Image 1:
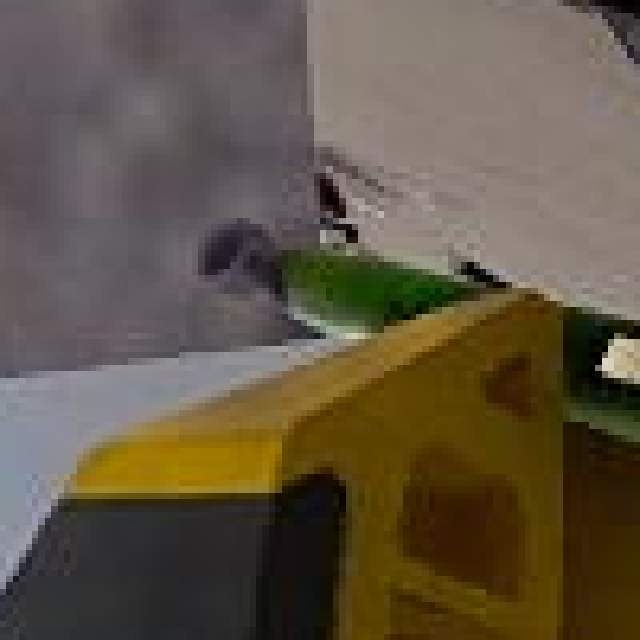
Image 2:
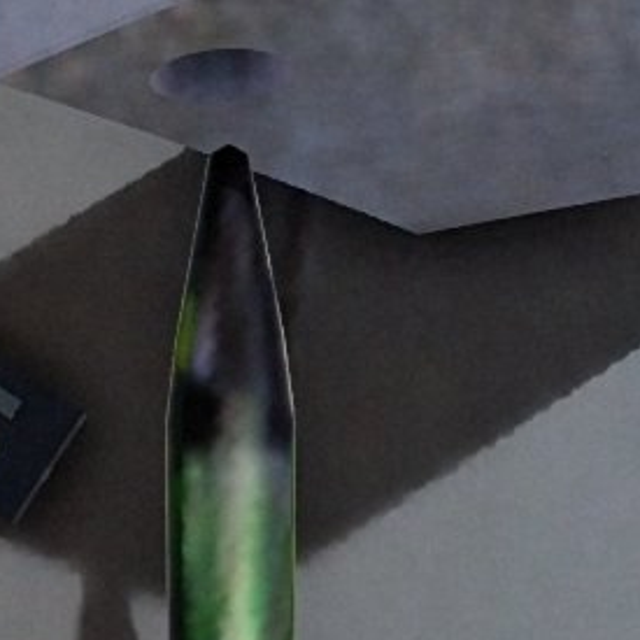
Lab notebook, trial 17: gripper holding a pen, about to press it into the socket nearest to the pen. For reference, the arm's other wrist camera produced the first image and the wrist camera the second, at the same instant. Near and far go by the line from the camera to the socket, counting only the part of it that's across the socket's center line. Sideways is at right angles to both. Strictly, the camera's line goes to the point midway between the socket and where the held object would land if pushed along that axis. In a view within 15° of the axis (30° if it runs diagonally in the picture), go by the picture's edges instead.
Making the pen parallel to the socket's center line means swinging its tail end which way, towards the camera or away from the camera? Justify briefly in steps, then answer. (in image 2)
If it were straight, the pen would be seen about 71° from end-on
It's seen about 76° from end-on
Its tail end leans 76 - 71 = 5° away from the camera, so its leading end points towards the camera
So: Towards
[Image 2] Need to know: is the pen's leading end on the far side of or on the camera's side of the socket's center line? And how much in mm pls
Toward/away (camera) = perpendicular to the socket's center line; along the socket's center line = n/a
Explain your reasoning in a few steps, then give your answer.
Image 2: leading end at [228, 142], socket at [221, 77]
Image 1: leading end at [249, 262], socket at [238, 258]
Let g be the gap along the axis, d the offset away from image 2's camera, and s the offset to the right in image 2
s ≈ 0.1 mm
In image 2 it looks 5.0 mm out along the axis: 0.93 g + 0.38 d = 5.0
In image 1 it looks -0.3 mm across the axis (down is positive): -1.0 d + 0.05 s = -0.3
Solving: g = 5.3 mm, d = 0.3 mm
So: Far side, 0.3 mm
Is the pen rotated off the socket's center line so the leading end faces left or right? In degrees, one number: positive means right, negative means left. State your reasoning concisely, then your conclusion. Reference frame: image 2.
Leading end at [228, 142]
30 mm back along its center line: [231, 542]
If it were straight, that would be at [261, 543]
The difference has a component of 30.0 px left
At about 13.65 px/mm, that's 30.0 / 13.65 = 2.2 mm
Its tail end leans asin(2.2 / 30) = 4° that way, so its leading end points right
So: 4
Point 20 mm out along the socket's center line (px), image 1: [281, 284]
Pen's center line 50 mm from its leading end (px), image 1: [432, 319]
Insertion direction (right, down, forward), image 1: [-0.36, -0.03, 0.93]
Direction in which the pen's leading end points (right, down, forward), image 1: [-0.45, 0.01, 0.89]
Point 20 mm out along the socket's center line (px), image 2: [243, 332]
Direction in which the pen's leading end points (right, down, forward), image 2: [-0.01, -1.00, -0.09]
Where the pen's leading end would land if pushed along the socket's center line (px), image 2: [222, 78]
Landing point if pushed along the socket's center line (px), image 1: [238, 256]
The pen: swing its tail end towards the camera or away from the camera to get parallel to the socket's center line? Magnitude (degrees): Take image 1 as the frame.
Towards, 4°
